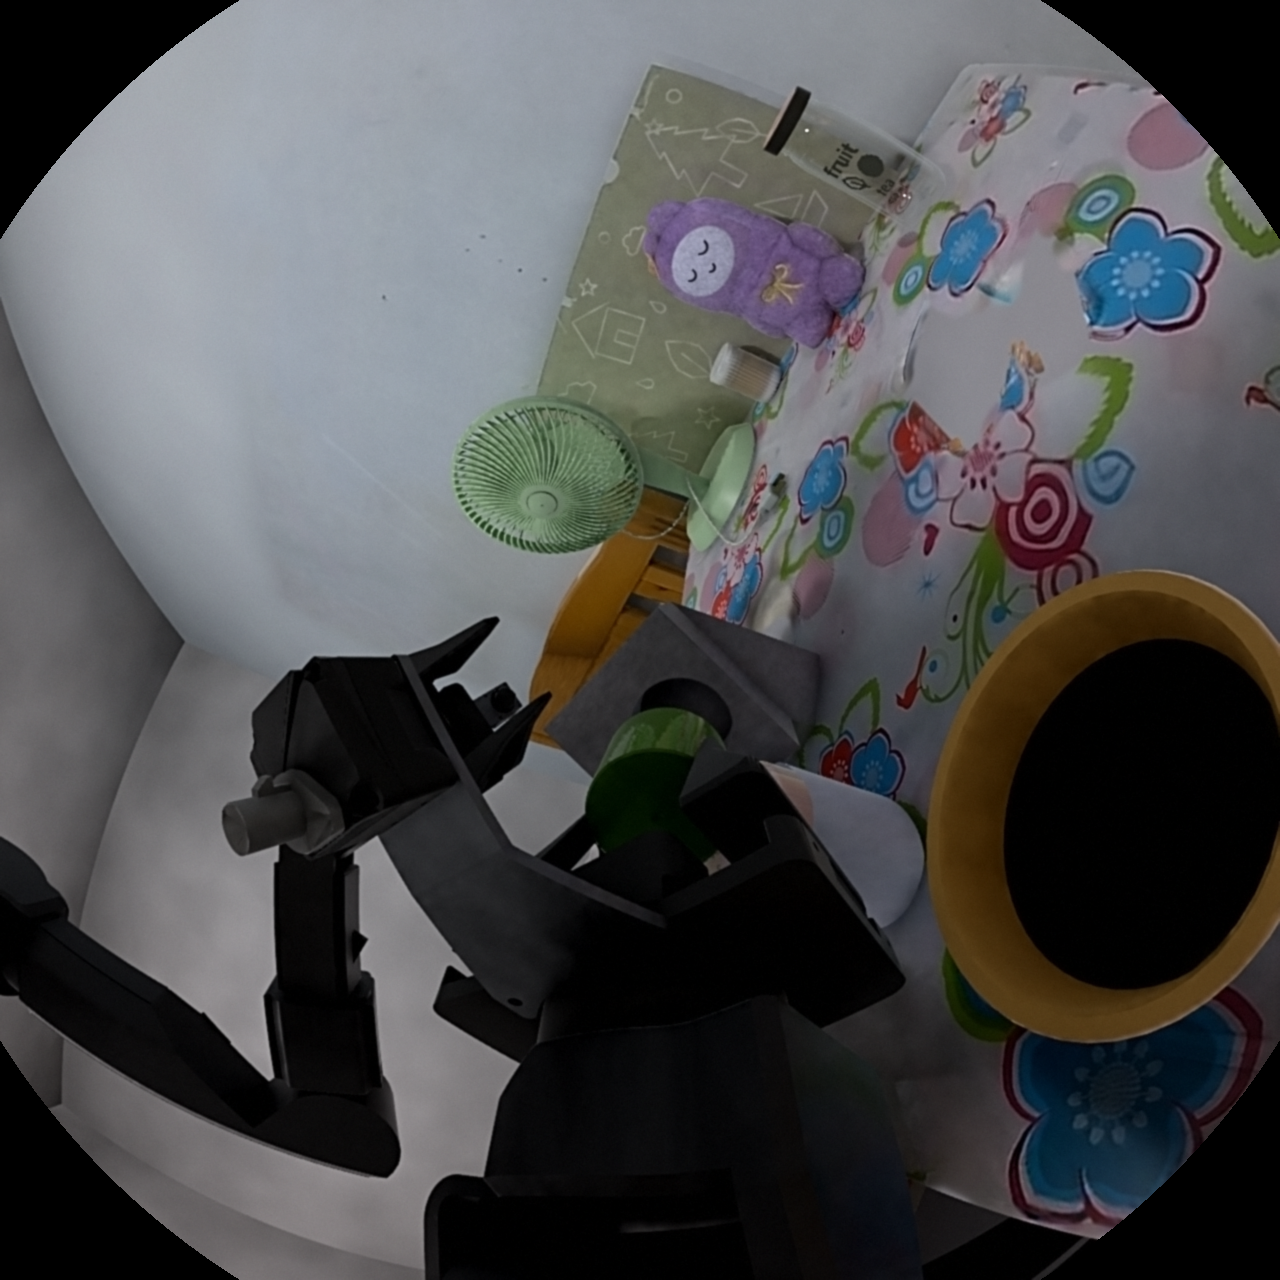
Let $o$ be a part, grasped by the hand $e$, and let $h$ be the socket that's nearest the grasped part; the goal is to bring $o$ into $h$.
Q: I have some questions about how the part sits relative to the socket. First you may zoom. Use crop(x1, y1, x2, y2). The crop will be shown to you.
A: crop(570, 620, 800, 850)
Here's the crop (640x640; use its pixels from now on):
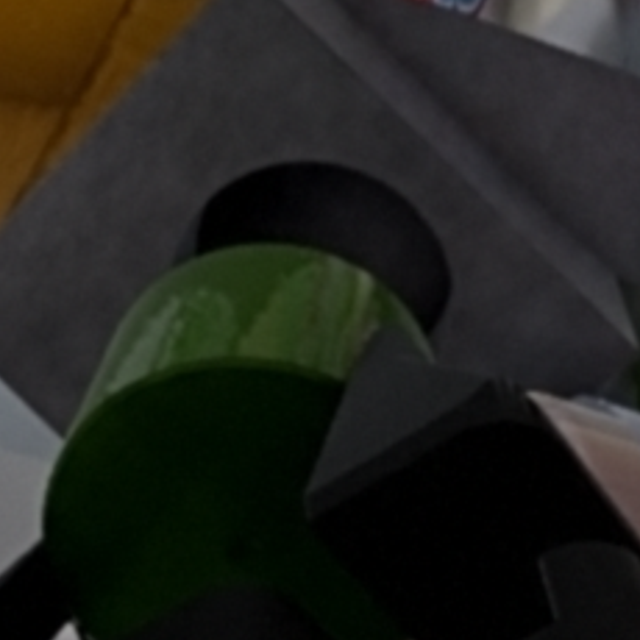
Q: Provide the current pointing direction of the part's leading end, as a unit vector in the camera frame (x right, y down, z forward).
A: [0.12, -0.17, 0.98]
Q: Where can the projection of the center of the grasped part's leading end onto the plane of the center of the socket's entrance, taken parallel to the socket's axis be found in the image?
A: [305, 312]
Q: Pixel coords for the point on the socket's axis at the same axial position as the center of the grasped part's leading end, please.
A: [274, 391]
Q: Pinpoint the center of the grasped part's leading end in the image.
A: [269, 404]
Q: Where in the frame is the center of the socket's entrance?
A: [309, 300]
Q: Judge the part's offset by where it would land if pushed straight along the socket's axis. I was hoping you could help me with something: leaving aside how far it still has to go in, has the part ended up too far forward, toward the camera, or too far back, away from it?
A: back
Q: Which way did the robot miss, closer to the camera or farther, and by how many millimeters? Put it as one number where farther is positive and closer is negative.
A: +2.3 mm
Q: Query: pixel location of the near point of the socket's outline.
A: [358, 169]
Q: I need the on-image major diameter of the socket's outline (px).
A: 285
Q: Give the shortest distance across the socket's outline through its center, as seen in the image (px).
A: 269
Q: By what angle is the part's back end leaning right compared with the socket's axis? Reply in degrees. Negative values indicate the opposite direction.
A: 4.4
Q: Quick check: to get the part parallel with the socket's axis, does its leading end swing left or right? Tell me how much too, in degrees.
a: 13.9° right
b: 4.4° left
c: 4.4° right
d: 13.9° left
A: c
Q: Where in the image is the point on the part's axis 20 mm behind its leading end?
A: [259, 461]
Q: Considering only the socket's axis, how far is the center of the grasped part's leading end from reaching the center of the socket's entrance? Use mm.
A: 47.3 mm
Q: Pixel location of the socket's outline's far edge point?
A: [262, 423]
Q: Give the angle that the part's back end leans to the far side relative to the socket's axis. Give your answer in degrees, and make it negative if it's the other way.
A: 0.7
